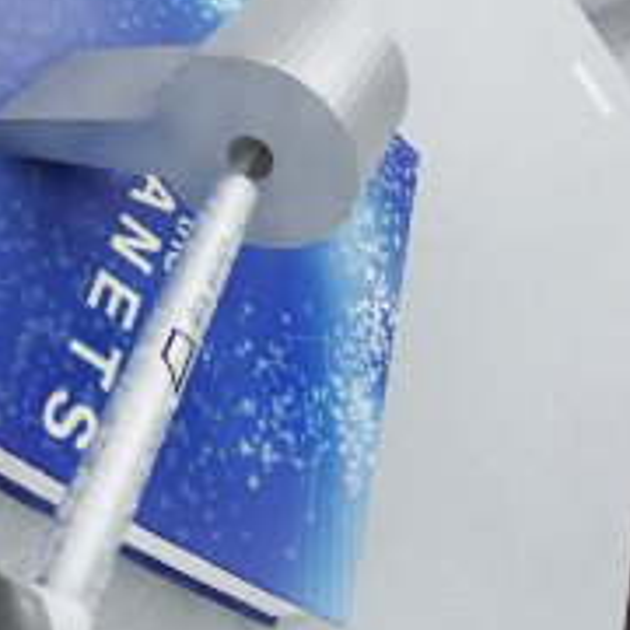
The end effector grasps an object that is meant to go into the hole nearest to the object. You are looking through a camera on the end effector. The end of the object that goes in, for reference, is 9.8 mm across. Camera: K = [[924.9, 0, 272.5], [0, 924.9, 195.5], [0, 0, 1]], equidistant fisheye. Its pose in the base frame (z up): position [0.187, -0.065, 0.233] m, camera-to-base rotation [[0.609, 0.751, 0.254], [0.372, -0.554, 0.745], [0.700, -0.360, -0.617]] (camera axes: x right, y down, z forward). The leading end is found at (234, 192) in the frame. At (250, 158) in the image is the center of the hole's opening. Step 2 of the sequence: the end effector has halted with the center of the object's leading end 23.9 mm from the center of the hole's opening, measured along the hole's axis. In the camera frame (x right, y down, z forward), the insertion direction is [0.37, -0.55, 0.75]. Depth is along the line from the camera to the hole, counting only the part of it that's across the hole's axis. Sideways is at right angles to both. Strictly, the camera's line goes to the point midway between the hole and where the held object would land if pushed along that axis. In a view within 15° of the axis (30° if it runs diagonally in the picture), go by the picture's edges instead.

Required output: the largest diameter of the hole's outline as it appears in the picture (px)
52 px
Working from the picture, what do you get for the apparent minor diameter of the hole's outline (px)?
39 px
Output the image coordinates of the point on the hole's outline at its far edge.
(239, 173)
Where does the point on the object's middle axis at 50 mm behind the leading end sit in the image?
(161, 359)
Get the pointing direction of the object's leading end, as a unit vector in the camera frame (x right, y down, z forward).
[0.20, -0.54, 0.82]
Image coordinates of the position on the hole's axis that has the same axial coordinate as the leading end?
(205, 218)
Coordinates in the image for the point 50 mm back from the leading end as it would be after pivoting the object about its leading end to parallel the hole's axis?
(112, 360)
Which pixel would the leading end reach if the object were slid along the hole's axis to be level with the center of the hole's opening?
(278, 132)
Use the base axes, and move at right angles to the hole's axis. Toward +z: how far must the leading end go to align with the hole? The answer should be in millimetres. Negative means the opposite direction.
-11
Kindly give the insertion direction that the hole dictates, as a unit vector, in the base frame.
[0.00, 1.00, 0.00]
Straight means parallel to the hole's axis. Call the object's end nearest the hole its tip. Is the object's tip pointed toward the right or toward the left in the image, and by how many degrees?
Toward the left, 7°
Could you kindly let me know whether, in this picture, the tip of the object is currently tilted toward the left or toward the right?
The tip is tilted toward the left.
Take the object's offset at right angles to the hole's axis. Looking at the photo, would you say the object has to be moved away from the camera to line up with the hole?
Yes
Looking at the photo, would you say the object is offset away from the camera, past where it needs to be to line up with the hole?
No
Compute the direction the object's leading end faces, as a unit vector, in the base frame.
[-0.07, 0.98, -0.17]
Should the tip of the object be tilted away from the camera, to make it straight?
No
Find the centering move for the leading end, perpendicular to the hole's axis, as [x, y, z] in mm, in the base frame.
[2.0, 0.0, -10.8]
